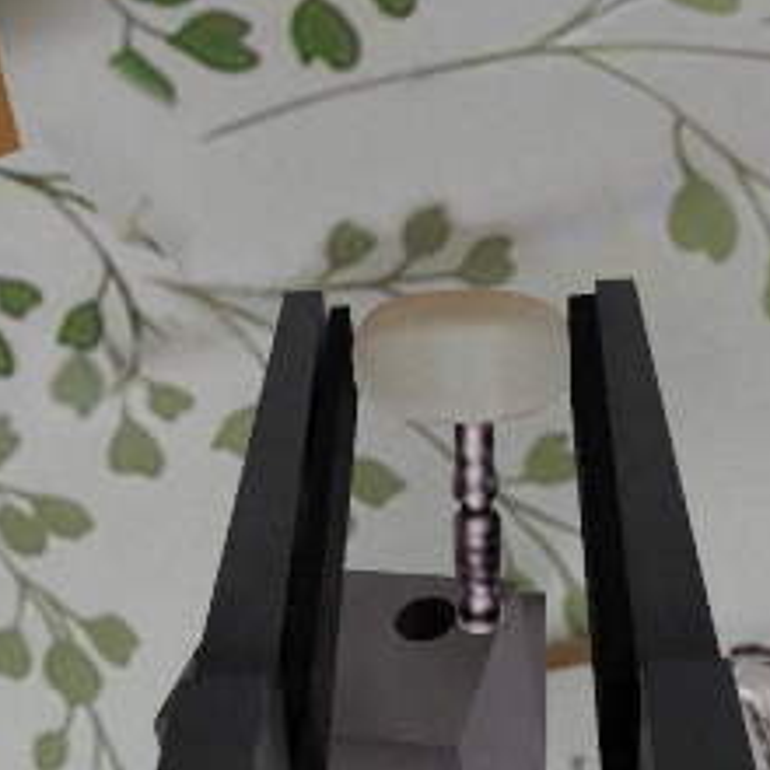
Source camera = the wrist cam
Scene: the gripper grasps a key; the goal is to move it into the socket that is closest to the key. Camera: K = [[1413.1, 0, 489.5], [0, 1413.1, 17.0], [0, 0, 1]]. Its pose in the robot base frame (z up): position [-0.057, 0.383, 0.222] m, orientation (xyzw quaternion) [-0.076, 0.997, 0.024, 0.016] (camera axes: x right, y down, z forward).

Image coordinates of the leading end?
[480, 618]
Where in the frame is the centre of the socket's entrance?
[425, 618]
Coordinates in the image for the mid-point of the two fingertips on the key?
[462, 337]
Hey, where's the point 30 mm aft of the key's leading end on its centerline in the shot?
[470, 376]
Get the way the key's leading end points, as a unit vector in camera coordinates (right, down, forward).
[0.04, 0.97, 0.25]
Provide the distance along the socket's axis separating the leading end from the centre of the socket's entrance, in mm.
3.7 mm
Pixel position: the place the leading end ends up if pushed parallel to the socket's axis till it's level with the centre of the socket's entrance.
[485, 645]
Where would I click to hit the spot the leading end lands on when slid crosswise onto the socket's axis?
[420, 592]
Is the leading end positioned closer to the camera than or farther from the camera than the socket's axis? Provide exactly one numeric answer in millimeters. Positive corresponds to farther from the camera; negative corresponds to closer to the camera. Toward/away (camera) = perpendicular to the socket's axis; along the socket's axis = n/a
-6.4
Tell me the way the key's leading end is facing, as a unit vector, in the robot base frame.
[-0.18, 0.96, -0.20]
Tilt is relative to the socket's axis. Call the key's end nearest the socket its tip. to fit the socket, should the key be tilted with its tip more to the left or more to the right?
right
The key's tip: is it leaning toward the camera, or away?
toward
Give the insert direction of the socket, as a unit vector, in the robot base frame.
[-0.27, 0.92, -0.27]
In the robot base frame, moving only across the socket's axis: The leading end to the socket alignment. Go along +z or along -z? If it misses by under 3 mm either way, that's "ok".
-z
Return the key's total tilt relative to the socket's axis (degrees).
7.3 degrees
